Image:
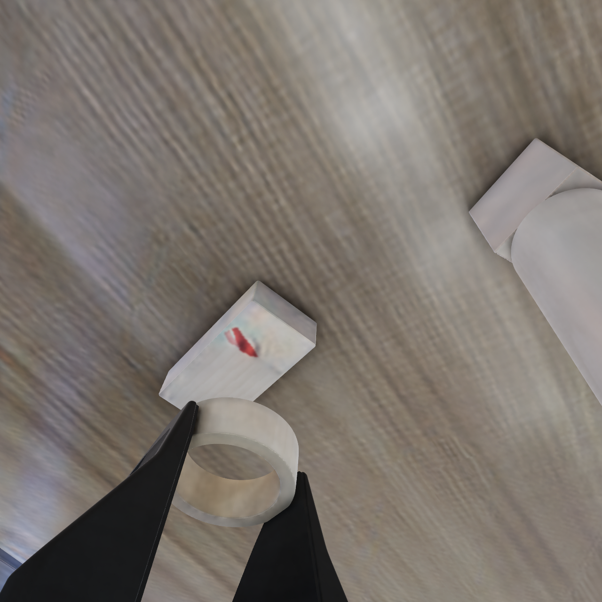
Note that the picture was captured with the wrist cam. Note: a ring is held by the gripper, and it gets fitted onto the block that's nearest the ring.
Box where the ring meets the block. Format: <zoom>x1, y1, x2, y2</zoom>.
<zoom>60, 170, 410, 520</zoom>
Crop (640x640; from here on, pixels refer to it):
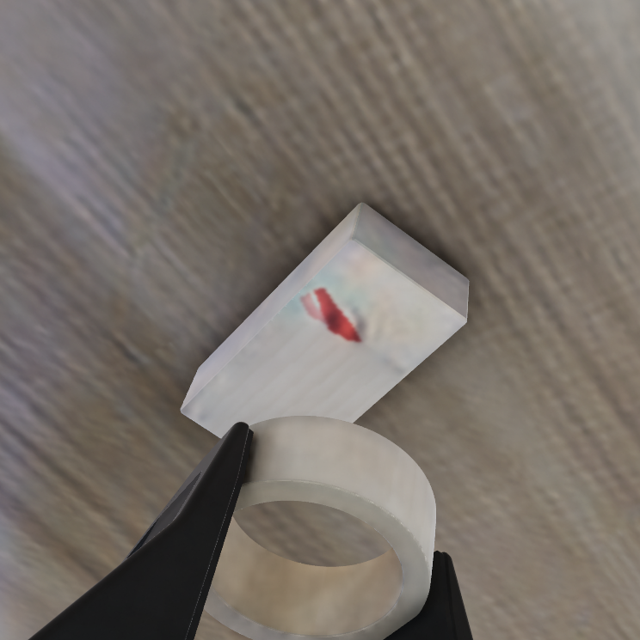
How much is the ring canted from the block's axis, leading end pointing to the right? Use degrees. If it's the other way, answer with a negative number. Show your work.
Leading end at [318, 503]
10 mm back along its center line: [308, 548]
If it were straight, that would be at [307, 548]
The difference has a component of 1.0 px to the right
At about 5.97 px/mm, that's 1.0 / 5.97 = 0.2 mm
Its rear end leans asin(0.2 / 10) = 1° that way, so its leading end points to the left
Answer: -1
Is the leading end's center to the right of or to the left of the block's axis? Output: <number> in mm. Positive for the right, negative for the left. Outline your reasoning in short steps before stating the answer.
Leading end at [318, 503], block at [316, 370]
Gap along the axis ≈ 30.7 mm
Pushed straight on, it lands at [347, 391]
Its miss has a component of 36.0 px to the right
Scale that way ≈ 4.9 px/mm
Offset = 36.0 / 4.9 = 7.3 mm
Answer: 7.3
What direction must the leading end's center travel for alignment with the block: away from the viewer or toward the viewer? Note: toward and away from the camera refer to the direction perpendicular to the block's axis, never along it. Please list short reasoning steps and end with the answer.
Leading end at [318, 503], block at [316, 370]
Gap along the axis ≈ 30.7 mm
Pushed straight on, it lands at [347, 391]
Its miss has a component of 12.2 px away from the viewer
Scale that way ≈ 3.75 px/mm
Offset = 12.2 / 3.75 = 3.3 mm
Answer: Toward
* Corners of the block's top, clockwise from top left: [351, 233], [469, 323], [286, 483], [176, 412]
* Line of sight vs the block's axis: 41°
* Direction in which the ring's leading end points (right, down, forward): [0.06, -0.51, 0.86]
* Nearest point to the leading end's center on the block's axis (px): [281, 480]
